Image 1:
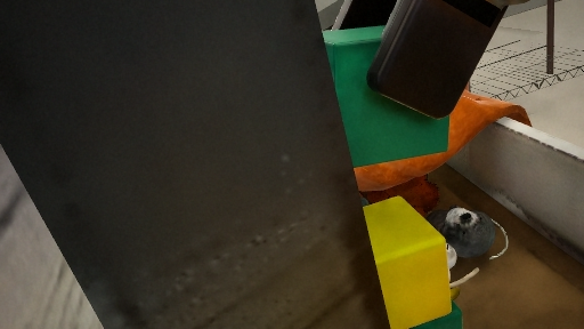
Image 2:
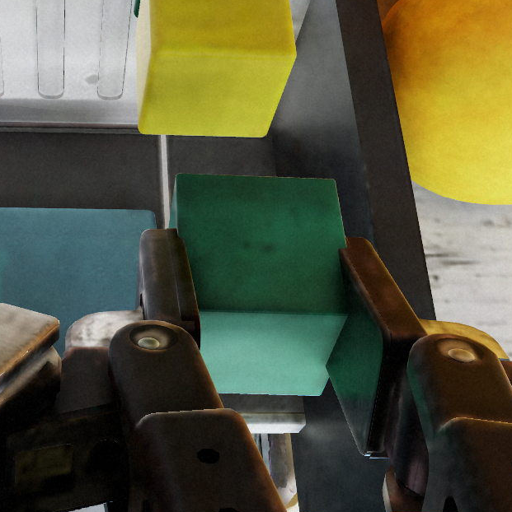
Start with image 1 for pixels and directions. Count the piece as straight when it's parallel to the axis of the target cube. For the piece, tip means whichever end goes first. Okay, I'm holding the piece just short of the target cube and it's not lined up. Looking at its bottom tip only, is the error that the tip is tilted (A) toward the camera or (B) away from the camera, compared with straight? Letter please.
A
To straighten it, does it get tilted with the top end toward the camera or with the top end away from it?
Top toward
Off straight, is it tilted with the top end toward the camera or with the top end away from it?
Top away
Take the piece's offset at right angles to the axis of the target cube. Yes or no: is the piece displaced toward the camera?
Yes
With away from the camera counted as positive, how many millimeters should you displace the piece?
3 mm
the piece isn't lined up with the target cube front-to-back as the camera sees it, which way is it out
forward, toward the camera
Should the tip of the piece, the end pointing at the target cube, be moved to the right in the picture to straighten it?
Yes
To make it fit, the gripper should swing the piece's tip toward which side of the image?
Right
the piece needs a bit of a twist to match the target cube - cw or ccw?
cw
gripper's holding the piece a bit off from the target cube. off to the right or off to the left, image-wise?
to the right
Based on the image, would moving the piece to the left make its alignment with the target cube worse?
No
